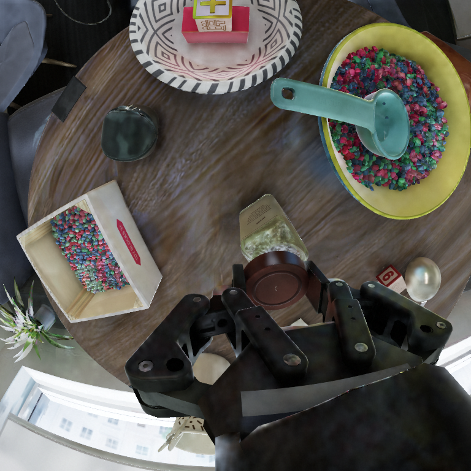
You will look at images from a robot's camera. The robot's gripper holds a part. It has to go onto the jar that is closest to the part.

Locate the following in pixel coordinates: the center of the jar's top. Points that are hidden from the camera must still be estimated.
[280, 267]

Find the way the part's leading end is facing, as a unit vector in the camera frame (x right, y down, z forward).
[-0.05, -0.57, 0.82]

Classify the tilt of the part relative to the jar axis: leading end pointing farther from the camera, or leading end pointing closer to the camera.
closer

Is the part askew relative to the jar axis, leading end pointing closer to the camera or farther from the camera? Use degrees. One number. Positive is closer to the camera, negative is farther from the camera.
11.3

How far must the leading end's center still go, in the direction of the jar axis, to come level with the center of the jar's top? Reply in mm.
6 mm

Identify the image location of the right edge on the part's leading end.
[305, 267]

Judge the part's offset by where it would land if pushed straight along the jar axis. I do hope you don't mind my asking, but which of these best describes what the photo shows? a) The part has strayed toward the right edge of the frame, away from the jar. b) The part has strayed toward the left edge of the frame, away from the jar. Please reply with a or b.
b

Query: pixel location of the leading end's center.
[273, 276]

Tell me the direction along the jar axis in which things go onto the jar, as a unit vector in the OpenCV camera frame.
[0.00, -0.40, 0.91]

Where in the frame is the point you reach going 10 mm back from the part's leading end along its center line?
[276, 287]
